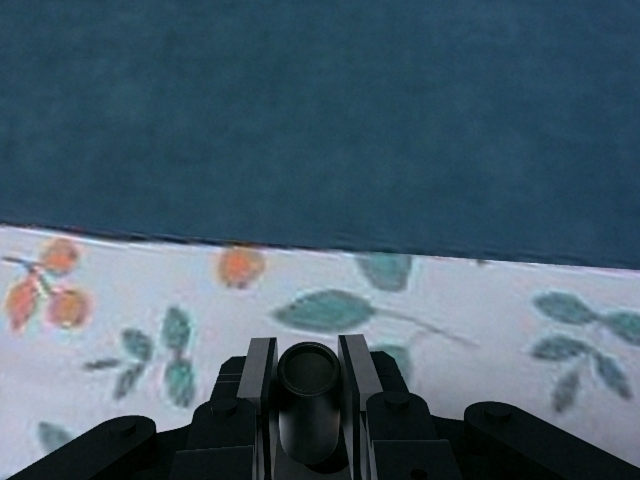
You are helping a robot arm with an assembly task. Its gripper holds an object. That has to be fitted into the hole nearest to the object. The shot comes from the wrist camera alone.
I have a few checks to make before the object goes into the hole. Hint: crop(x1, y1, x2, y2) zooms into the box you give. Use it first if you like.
crop(200, 280, 400, 480)
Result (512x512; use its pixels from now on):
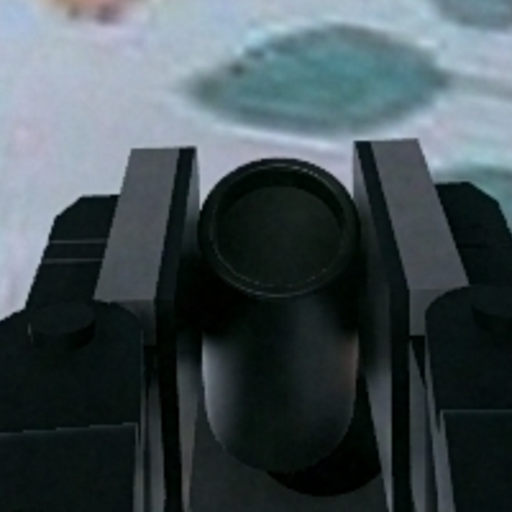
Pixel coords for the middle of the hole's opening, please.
(322, 426)
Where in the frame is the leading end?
(280, 400)
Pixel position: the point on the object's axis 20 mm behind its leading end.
(279, 318)
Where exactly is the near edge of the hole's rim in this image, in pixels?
(321, 496)
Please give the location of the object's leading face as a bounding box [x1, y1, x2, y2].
[206, 331, 354, 473]
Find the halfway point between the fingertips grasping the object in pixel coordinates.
(279, 257)
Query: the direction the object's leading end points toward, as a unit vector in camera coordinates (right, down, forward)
[-0.01, 0.69, 0.73]
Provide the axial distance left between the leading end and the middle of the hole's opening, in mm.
8.2 mm
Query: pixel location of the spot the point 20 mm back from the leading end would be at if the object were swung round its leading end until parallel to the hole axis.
(282, 294)
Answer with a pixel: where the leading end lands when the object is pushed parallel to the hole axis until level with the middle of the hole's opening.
(279, 438)
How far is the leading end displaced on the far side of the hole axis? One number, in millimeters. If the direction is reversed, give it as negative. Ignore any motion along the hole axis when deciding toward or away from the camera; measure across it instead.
-1.9
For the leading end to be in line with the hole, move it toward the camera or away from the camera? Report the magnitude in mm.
Away, 1.9 mm
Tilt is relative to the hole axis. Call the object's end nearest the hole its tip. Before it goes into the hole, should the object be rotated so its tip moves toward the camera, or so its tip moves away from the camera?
It should be rotated so its tip moves toward the camera.
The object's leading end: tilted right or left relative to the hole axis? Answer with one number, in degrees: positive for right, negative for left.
0
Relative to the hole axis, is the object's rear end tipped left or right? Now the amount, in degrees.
0°
